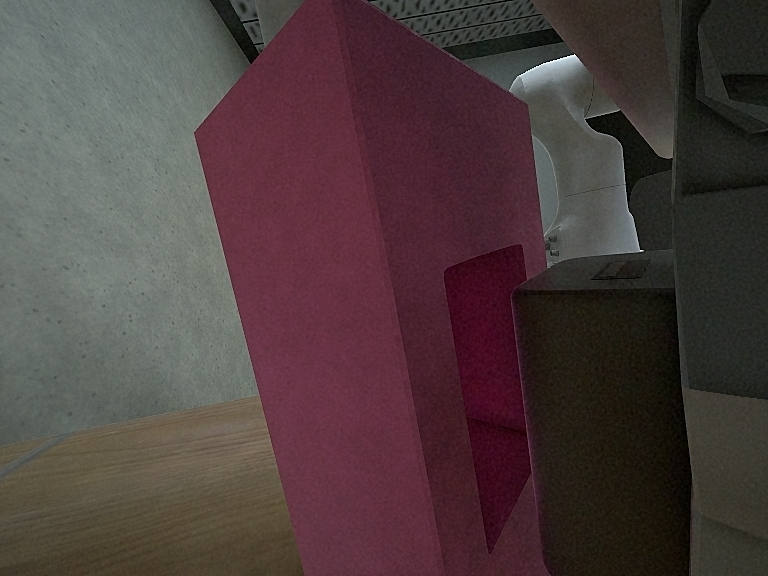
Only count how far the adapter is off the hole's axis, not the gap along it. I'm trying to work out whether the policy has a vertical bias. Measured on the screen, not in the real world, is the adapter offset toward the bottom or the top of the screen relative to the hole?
Bottom

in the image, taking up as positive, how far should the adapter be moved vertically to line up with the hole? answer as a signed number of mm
+2 mm

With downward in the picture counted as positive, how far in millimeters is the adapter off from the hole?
+2 mm

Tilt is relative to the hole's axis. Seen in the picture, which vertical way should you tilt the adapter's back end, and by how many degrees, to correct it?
Up, 1.7°

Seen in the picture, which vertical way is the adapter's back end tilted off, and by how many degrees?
Down, 1.7°
